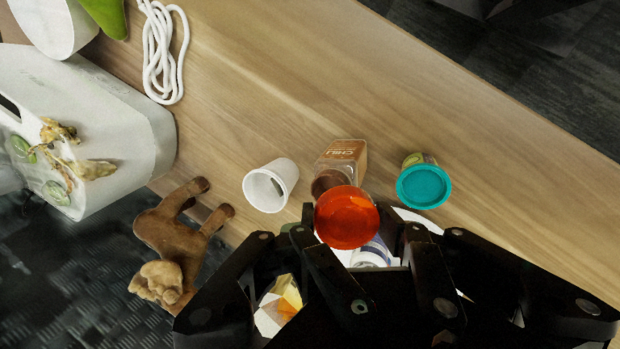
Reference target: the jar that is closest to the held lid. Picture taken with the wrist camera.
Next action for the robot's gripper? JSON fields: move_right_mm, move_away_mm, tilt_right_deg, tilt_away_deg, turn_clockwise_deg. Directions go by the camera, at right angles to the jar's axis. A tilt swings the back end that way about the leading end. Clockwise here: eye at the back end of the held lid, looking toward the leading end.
{"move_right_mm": -17.7, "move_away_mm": 16.6, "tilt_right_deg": -19, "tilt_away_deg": 11, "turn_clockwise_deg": 0}
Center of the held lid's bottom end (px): (343, 212)
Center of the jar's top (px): (329, 192)
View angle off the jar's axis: 33°
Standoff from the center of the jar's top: 42 mm
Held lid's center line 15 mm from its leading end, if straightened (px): (339, 225)
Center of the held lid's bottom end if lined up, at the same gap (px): (314, 218)
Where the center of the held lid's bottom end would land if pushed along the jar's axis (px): (353, 186)
